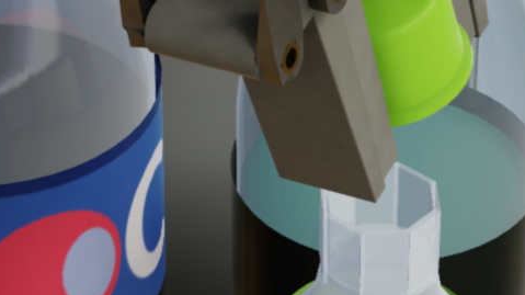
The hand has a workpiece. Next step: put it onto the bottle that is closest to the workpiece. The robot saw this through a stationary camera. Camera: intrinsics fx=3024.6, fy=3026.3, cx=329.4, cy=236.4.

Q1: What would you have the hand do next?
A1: Swing the workpiece's back end 14 degrees to the right and 9 degrees away from the viewer, pivoting on its lower end. Move the workpiece 2.0 mm to the left and 6.4 mm away from the viewer. Then slide it straight on.

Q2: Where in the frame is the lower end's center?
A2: [394, 70]

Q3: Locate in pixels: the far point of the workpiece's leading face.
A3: [393, 15]

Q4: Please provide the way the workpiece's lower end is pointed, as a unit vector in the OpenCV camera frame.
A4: [0.23, 0.67, 0.71]

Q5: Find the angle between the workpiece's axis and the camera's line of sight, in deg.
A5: 48 degrees

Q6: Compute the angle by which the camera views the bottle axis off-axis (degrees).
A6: 52 degrees

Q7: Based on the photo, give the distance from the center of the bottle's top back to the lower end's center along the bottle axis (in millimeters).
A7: 38.2 mm

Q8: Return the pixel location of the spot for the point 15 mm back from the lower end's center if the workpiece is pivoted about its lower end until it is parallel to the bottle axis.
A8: [396, 9]

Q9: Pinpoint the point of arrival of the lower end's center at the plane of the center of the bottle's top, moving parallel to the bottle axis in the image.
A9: [389, 216]

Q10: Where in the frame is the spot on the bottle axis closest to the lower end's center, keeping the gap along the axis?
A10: [385, 52]
